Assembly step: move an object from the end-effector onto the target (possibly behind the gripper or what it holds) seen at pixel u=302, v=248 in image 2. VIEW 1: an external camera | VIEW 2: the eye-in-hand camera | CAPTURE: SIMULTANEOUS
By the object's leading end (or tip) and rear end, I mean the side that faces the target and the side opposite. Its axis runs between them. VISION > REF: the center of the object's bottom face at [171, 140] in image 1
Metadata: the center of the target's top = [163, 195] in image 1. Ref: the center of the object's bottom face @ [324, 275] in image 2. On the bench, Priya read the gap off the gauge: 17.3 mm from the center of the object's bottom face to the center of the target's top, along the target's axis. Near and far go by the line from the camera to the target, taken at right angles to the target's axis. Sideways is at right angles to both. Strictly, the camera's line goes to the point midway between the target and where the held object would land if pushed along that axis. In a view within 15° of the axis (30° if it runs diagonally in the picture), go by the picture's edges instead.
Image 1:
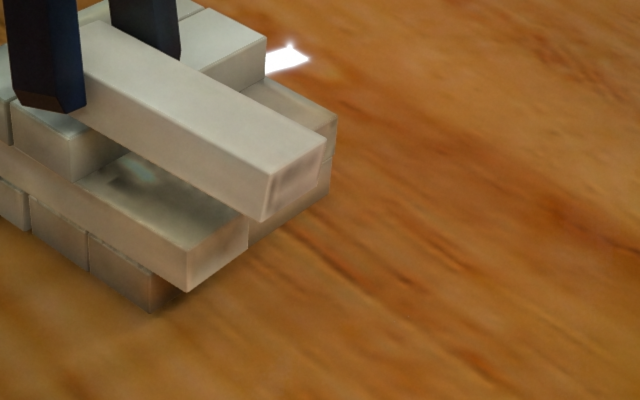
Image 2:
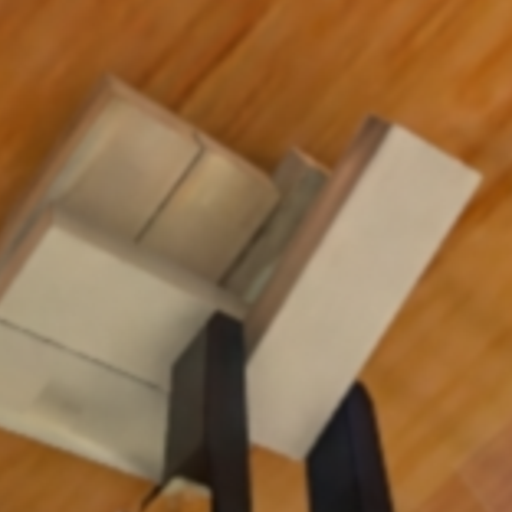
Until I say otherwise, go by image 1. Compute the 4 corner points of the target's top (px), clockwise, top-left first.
[75, 184], [142, 144], [252, 206], [187, 252]

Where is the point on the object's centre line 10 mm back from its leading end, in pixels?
[175, 106]

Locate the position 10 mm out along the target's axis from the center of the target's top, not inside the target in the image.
[163, 164]

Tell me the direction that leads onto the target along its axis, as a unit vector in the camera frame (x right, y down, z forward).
[-0.07, 0.78, 0.62]

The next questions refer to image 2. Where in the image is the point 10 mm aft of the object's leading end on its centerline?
[338, 293]

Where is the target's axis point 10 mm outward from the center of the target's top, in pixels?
[316, 266]

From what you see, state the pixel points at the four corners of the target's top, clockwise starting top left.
[310, 163], [382, 206], [295, 325], [221, 290]

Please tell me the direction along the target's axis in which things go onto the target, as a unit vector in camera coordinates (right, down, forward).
[-0.26, -0.34, 0.90]

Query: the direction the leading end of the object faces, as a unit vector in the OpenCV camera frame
[-0.18, -0.24, 0.95]

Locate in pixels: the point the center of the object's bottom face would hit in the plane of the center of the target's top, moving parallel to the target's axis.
[299, 241]

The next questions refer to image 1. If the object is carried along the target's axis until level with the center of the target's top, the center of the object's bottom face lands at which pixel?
[171, 193]

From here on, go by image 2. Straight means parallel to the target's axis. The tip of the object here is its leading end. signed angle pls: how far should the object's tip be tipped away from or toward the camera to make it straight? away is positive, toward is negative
-8°

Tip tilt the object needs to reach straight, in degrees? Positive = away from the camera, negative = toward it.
-8°

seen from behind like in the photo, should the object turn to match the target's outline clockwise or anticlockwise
clockwise

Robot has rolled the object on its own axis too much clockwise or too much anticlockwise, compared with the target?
anticlockwise

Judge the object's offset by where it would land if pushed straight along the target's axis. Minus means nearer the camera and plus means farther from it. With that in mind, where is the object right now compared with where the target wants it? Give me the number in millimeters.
-2.2 mm

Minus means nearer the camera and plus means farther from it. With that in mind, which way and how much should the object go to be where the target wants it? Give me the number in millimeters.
+2.2 mm

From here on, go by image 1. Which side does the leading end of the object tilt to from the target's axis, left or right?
Left

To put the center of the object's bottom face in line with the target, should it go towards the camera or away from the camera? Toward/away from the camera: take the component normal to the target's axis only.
Towards

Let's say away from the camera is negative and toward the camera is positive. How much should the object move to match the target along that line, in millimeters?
+0.7 mm

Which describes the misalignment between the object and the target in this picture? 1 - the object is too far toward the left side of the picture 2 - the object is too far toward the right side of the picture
2

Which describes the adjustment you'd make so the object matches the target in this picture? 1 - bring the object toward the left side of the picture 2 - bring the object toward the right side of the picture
1
